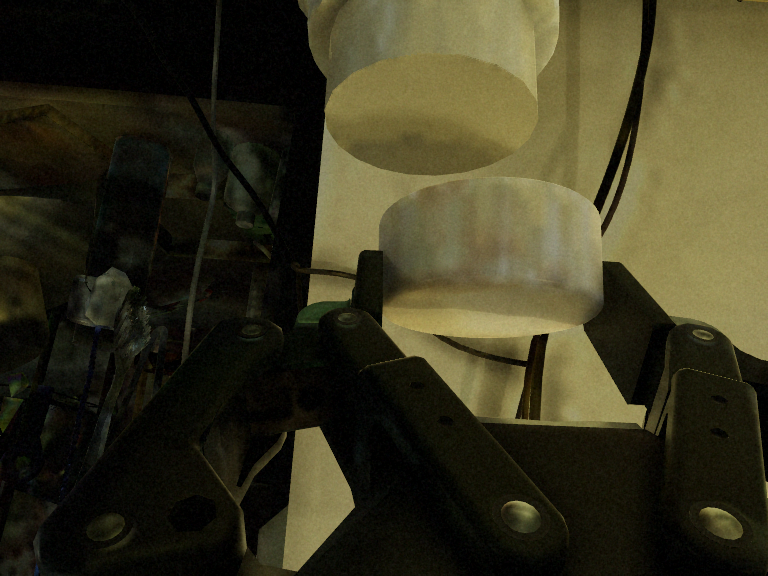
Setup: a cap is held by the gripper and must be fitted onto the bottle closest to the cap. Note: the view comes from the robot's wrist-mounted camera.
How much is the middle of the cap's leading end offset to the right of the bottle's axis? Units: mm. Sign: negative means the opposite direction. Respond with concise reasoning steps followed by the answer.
Leading end at (486, 225), bottle at (430, 125)
Gap along the axis ≈ 18.7 mm
Pushed straight on, it lands at (485, 167)
Its miss has a component of 55.0 px to the right
Scale that way ≈ 3.6 px/mm
Offset = 55.0 / 3.6 = 15.3 mm
=> 15.3
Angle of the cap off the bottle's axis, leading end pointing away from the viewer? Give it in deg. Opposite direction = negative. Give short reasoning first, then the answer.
If it were straight, the cap would be seen about 67° from end-on
It's seen about 67° from end-on
Its tail end leans 67 - 67 = 0°
=> 0
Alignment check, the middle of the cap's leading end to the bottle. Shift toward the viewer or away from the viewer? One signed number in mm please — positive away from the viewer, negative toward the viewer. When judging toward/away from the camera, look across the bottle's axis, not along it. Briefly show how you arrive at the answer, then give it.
Leading end at (486, 225), bottle at (430, 125)
Gap along the axis ≈ 18.7 mm
Pushed straight on, it lands at (485, 167)
Its miss has a component of 44.4 px away from the viewer
Scale that way ≈ 1.88 px/mm
Offset = 44.4 / 1.88 = 23.6 mm
=> -23.6
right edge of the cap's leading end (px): (597, 224)
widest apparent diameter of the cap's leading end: 219 px
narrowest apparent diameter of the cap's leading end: 88 px
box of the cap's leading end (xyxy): [379, 174, 598, 262]
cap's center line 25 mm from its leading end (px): (487, 309)
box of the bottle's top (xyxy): [325, 54, 536, 175]
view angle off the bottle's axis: 57°
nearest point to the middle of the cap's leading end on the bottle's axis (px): (429, 189)
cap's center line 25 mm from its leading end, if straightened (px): (487, 309)
